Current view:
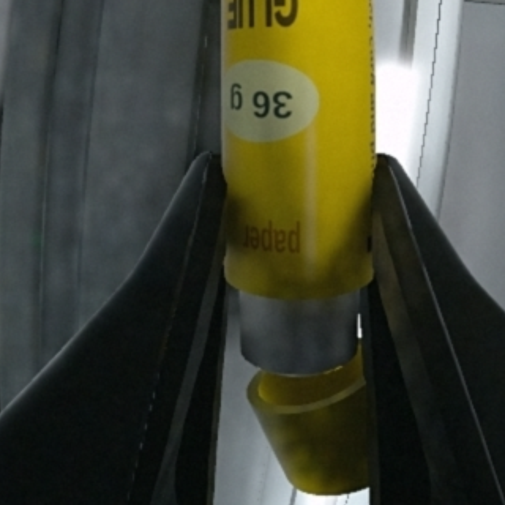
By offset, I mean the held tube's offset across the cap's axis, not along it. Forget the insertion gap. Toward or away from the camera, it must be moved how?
Away from the camera
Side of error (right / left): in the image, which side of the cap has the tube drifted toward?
Left
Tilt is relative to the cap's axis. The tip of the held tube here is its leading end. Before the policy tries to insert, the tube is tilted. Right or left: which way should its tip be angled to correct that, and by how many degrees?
Right, 19 degrees
